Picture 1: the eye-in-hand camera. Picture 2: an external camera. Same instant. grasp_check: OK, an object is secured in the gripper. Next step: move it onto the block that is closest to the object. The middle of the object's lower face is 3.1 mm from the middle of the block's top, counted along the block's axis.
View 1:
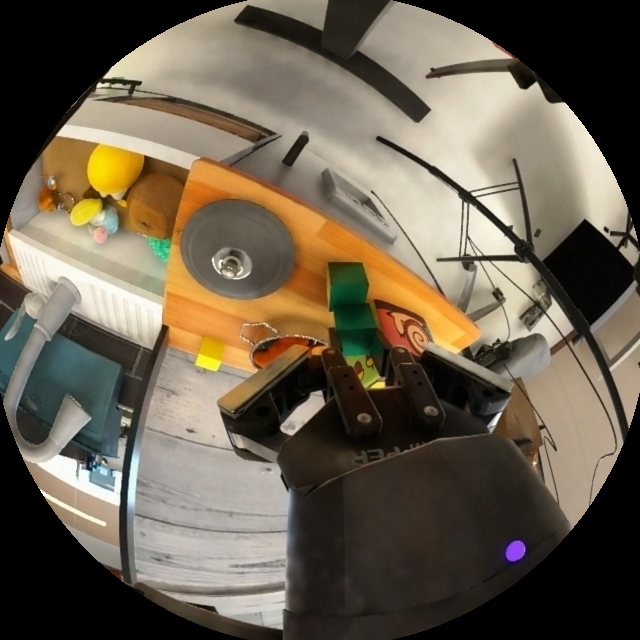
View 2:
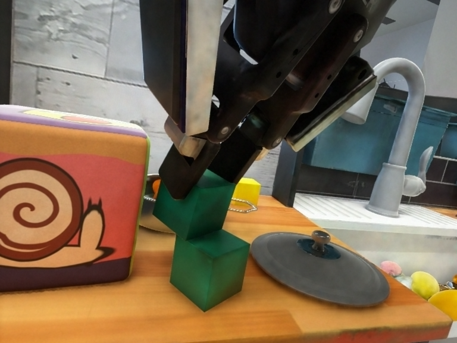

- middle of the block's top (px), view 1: (348, 299)
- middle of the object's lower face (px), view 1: (351, 317)
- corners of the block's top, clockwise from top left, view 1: (330, 284), (369, 284), (363, 311), (328, 312)
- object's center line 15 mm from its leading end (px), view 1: (353, 330)
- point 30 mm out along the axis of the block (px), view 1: (353, 329)
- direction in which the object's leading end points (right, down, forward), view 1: [-0.03, -0.65, 0.76]
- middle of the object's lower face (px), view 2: (187, 222)
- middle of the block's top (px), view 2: (213, 238)
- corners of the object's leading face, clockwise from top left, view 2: (151, 214), (189, 207), (222, 229), (185, 241)
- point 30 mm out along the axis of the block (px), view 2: (222, 185)
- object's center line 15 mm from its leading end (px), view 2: (194, 198)
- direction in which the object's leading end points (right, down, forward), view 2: [-0.29, 0.92, 0.25]
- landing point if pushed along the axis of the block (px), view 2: (187, 227)
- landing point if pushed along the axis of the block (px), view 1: (350, 314)

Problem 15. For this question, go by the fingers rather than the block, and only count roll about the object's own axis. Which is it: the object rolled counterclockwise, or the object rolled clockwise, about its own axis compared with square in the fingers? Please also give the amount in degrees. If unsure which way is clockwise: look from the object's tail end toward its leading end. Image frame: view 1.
5° counterclockwise

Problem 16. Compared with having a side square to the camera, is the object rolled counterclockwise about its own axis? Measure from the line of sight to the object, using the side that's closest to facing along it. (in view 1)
no

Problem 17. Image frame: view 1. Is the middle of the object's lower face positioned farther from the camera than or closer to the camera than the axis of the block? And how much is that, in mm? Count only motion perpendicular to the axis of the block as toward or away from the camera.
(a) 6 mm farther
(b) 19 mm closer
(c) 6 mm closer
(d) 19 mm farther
d

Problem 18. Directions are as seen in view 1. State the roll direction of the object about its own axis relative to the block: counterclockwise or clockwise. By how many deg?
4° counterclockwise

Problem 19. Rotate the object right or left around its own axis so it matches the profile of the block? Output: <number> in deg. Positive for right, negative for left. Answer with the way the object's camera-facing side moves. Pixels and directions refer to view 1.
4

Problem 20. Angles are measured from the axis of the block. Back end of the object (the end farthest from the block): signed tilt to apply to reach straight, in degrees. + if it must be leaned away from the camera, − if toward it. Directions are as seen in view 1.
9°

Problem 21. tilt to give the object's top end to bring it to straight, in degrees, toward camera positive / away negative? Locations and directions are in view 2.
-6°
